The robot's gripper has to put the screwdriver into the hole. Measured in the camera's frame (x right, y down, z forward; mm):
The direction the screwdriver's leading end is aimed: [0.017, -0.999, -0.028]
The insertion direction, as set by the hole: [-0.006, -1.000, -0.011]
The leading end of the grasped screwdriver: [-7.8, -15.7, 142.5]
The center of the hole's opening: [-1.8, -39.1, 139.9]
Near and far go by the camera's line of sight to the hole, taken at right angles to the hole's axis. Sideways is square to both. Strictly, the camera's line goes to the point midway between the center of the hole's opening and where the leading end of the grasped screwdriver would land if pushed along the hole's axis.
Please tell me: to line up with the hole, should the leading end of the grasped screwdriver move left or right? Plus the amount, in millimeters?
Right, 6.1 mm
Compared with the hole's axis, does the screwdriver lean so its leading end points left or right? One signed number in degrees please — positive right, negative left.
1
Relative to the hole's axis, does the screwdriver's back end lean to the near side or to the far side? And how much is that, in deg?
Far side, 1°
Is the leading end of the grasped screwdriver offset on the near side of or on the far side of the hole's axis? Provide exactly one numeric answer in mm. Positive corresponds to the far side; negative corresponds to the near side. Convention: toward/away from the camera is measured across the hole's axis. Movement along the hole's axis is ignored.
2.5
